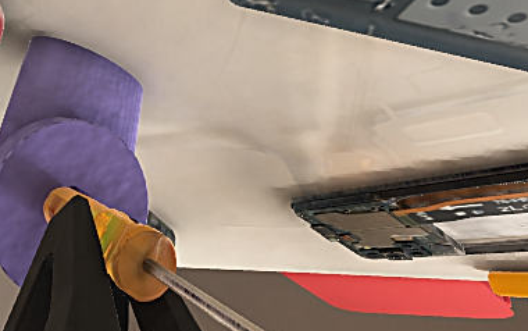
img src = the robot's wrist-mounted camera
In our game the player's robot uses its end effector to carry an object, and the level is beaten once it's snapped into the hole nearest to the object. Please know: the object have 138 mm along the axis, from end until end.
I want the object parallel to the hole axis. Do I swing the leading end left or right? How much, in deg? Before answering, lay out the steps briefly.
Leading end at (60, 206)
50 mm back along its center line: (139, 259)
If it were straight, that would be at (138, 262)
The difference has a component of 0.9 px right
At about 4.22 px/mm, that's 0.9 / 4.22 = 0.2 mm
Its tail end leans asin(0.2 / 50) = 0° that way
Answer: 0 deg

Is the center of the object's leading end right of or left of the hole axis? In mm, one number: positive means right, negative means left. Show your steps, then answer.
Leading end at (60, 206), hole at (72, 208)
Gap along the axis ≈ 0.8 mm
Pushed straight in, it lands at (59, 205)
Its miss has a component of 13.5 px left
Scale that way ≈ 2.98 px/mm
Offset = 13.5 / 2.98 = 4.5 mm
Answer: -4.5
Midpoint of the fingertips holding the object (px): (93, 217)
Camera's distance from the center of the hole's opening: 15.8 cm
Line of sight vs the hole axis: 25 deg
